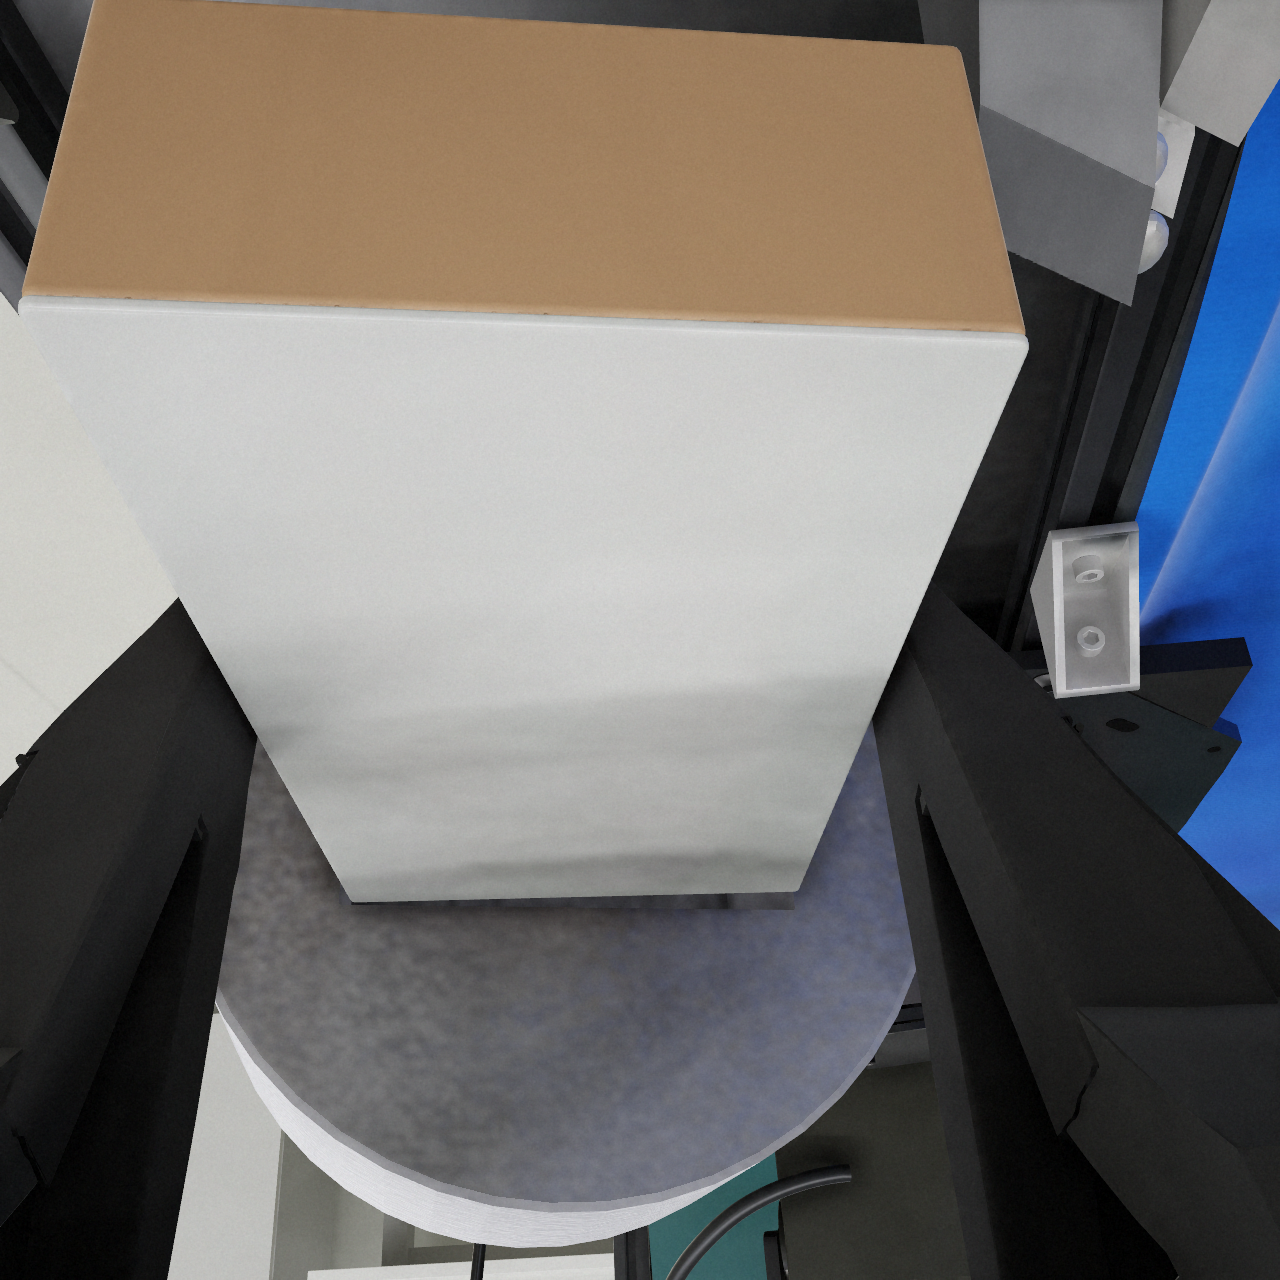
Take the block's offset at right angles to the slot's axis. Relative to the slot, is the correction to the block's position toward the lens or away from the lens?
Away from the lens
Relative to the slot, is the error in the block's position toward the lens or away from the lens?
Toward the lens
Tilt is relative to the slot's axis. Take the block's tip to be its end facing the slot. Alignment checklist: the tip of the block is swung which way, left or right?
right
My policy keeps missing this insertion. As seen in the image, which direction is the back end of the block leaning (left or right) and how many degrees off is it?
Left, 7 degrees
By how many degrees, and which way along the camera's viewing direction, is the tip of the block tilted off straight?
3° away from the camera
